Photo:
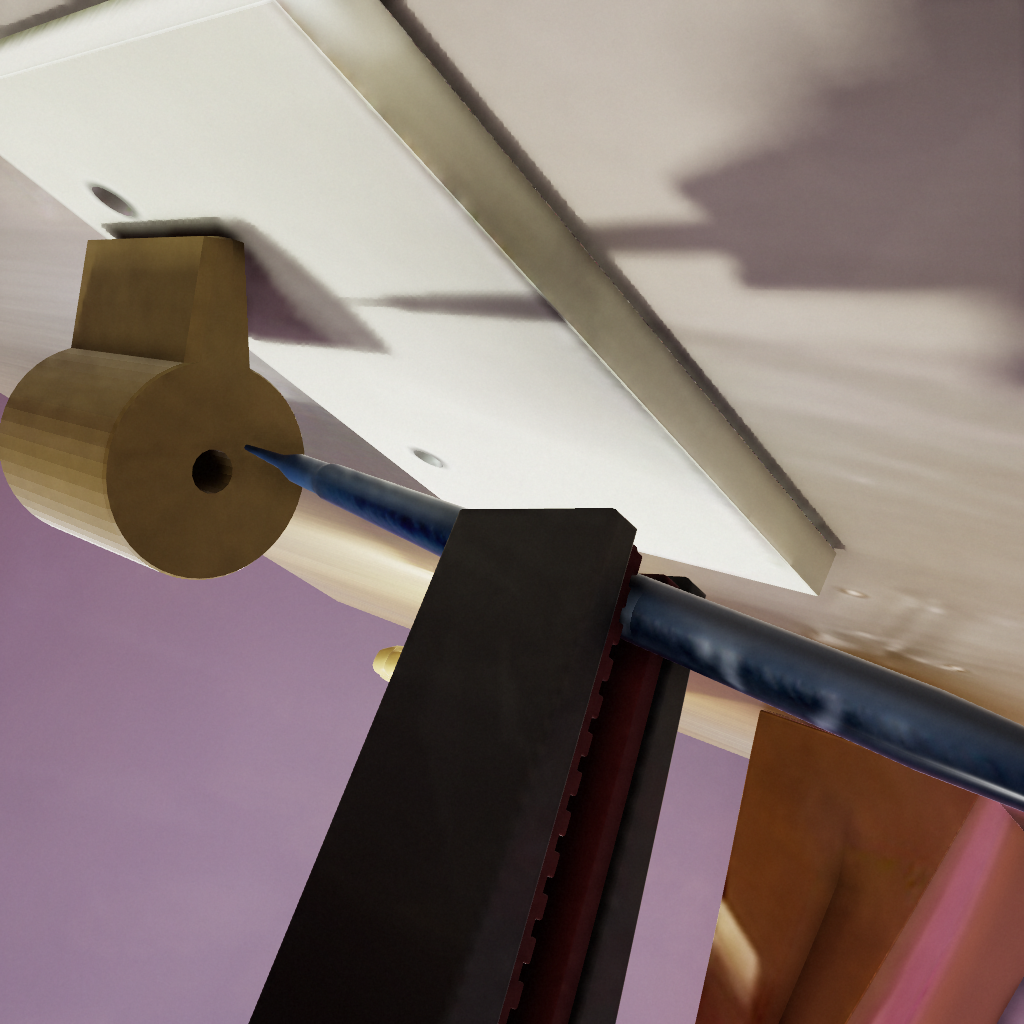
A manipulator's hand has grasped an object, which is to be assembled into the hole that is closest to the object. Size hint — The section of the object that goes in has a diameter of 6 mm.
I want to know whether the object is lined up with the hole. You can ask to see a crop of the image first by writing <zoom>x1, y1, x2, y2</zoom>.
<zoom>140, 350, 320, 530</zoom>
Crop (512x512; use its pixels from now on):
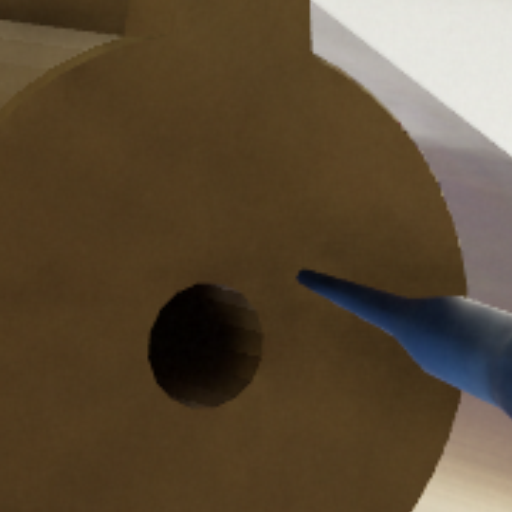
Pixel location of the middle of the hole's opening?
(206, 345)
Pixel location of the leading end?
(304, 276)
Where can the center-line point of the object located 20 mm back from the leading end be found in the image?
(477, 348)
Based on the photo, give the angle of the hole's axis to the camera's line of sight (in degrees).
30°
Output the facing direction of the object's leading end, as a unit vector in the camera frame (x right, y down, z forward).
[-0.66, -0.24, 0.71]
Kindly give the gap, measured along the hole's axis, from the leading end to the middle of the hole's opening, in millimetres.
1.9 mm
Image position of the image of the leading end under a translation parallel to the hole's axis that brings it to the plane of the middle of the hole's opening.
(287, 273)
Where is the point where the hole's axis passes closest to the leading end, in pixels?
(222, 350)
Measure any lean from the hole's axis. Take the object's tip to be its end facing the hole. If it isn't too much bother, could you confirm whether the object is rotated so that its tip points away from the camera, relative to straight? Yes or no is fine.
Yes
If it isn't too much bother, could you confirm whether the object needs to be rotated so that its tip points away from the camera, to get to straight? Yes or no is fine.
No
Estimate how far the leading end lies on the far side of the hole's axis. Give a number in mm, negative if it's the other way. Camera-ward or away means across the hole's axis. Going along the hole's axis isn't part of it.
4.1
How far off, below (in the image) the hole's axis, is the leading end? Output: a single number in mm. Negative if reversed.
-5.4
